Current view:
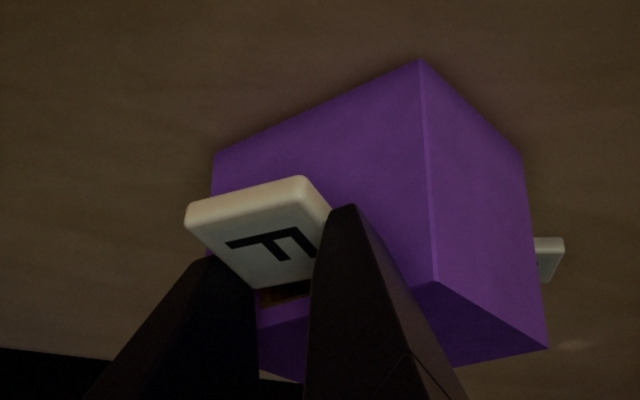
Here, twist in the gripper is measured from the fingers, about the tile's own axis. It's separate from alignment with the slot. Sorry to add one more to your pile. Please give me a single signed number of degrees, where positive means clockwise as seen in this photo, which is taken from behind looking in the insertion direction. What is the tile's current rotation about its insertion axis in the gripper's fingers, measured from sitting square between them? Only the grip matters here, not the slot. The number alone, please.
9
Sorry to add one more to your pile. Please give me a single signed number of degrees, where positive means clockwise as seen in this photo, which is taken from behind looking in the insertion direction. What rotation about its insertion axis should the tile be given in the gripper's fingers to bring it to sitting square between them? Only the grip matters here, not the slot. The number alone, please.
-9
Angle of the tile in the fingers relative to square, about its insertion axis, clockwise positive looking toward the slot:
+9°
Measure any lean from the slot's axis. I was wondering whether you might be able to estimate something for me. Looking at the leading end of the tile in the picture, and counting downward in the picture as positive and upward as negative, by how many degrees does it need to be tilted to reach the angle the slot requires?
-13°
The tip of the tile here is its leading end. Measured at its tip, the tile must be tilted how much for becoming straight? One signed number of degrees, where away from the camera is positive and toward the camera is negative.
-4°
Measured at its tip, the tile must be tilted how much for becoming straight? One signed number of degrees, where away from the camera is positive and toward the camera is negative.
-4°
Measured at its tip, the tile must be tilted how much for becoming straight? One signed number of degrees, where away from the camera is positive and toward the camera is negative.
-4°
